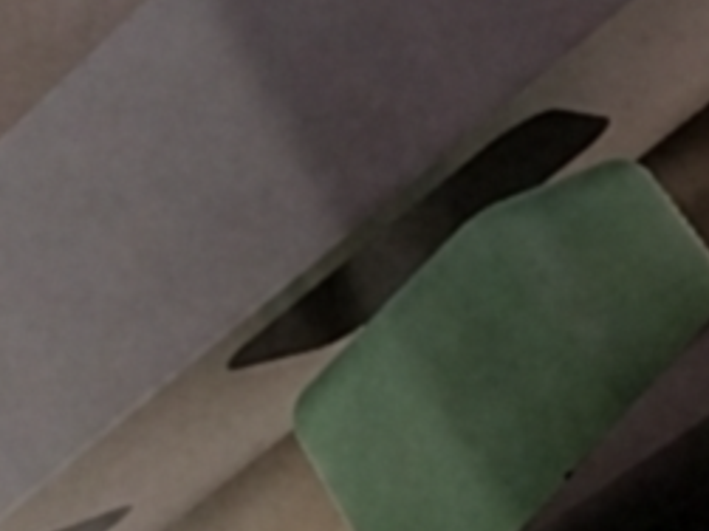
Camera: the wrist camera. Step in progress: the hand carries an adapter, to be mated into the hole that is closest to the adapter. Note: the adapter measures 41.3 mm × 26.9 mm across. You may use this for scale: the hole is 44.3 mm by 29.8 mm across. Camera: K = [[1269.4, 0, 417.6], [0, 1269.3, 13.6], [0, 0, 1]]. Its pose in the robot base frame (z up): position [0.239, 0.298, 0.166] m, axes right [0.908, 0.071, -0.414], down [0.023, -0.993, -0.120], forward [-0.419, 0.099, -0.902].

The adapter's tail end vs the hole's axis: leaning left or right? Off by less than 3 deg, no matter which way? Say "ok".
ok
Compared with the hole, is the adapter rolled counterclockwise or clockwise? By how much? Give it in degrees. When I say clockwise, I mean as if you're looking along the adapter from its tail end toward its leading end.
24 deg counterclockwise
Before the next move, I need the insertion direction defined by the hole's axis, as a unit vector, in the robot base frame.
[-0.66, 0.75, 0.00]
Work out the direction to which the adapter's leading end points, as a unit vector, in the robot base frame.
[-0.66, 0.75, -0.01]
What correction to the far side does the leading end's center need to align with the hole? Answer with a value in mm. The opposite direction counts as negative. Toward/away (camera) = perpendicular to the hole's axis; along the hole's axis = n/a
5.7
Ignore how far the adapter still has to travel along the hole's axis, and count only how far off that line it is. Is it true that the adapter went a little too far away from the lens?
No
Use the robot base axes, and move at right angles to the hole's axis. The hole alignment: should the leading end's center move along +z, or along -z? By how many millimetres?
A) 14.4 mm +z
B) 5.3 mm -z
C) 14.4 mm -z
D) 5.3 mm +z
B
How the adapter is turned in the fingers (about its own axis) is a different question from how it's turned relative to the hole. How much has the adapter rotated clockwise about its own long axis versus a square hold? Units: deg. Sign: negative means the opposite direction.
-20
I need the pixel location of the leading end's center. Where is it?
(451, 279)
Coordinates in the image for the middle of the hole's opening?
(425, 241)
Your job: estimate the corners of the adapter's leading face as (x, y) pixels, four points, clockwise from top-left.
(473, 203), (641, 138), (434, 334), (268, 415)
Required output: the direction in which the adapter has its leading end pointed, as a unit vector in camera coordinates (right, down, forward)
[-0.54, -0.76, 0.36]
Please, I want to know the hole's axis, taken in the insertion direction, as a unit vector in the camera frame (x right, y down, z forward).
[-0.54, -0.76, 0.35]
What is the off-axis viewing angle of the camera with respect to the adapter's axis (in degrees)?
80
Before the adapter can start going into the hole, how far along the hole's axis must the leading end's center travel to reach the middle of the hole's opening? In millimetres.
5.9 mm
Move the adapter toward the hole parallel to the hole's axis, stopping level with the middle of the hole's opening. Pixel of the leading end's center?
(419, 231)
